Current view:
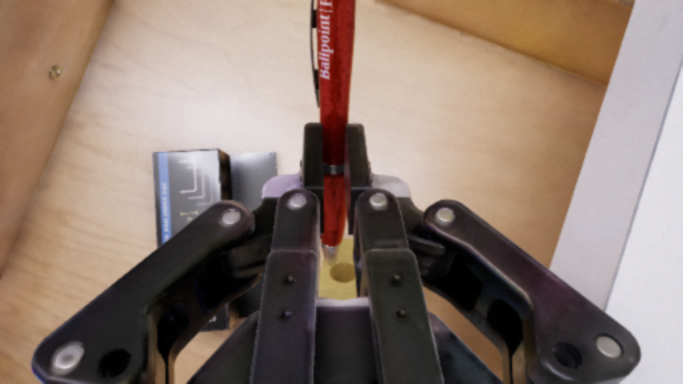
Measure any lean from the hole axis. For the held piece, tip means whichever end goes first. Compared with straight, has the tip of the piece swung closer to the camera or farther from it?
farther

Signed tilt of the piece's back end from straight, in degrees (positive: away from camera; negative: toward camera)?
-2°

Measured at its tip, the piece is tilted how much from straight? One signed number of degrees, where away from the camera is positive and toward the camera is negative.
+2°

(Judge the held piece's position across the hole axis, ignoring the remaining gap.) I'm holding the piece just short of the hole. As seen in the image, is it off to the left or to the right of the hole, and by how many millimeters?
To the left, 5.9 mm

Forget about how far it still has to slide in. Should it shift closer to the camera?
No
